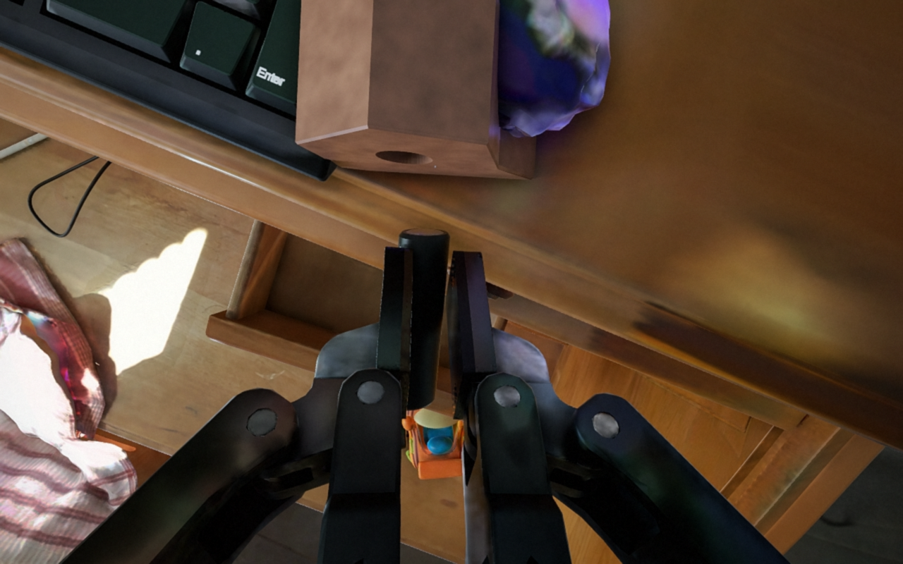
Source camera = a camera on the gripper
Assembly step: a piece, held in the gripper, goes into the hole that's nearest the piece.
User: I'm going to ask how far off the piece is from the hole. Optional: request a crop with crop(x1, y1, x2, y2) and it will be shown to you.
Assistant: crop(200, 100, 560, 460)
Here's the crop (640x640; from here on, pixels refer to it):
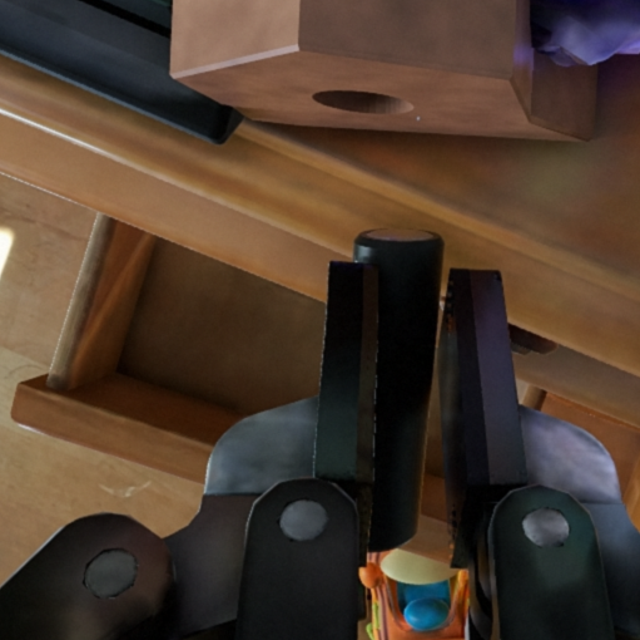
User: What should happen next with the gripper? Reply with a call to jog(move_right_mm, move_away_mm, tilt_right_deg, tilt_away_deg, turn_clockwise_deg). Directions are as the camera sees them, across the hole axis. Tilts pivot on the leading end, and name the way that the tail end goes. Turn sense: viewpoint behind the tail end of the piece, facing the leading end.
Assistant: jog(-6.4, 2.1, 0, -14, 0)
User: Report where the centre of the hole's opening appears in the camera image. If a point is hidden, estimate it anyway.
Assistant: [363, 102]
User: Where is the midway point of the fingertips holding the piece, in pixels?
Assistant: [410, 309]
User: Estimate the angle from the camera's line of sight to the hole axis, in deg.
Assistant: 78
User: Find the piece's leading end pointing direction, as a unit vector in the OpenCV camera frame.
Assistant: [0.06, -0.96, -0.26]
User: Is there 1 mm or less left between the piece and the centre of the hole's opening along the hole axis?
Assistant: No
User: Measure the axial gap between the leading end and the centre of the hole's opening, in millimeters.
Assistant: 19
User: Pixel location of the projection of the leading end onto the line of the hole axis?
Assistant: [357, 231]
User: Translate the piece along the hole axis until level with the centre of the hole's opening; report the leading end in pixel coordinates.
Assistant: [406, 102]
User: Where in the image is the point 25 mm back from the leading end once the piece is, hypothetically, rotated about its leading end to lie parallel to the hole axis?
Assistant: [391, 401]
